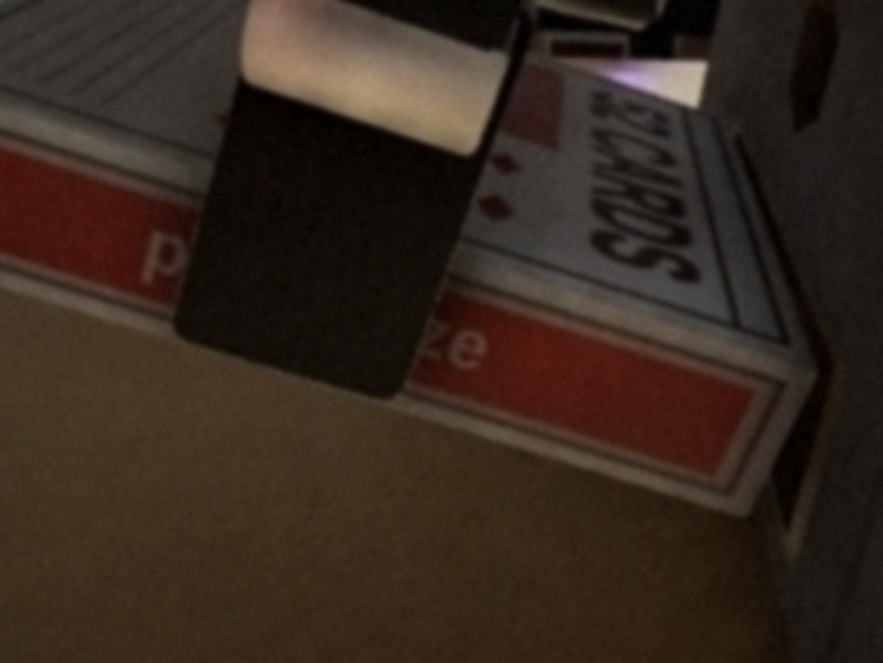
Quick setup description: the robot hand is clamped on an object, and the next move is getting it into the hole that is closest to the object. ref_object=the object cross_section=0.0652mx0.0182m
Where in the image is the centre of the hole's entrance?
(756, 284)

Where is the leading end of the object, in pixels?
(735, 273)

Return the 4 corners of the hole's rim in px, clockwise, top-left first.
(737, 128), (835, 365), (786, 539), (711, 238)

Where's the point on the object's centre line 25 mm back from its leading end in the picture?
(549, 211)

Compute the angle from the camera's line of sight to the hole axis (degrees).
77

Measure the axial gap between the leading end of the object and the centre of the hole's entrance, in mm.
2.3

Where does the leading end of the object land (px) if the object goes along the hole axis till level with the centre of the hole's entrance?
(753, 276)

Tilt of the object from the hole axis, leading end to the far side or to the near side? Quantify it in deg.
5 deg to the far side

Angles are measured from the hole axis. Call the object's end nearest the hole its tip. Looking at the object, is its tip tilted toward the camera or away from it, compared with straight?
away

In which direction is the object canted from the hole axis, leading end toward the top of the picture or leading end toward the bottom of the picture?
Down

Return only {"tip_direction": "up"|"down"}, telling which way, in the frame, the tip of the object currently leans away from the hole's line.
{"tip_direction": "down"}

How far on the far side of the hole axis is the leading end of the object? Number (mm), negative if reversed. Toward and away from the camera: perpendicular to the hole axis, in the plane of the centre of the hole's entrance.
2.0

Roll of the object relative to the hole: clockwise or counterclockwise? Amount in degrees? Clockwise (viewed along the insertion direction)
3 deg clockwise
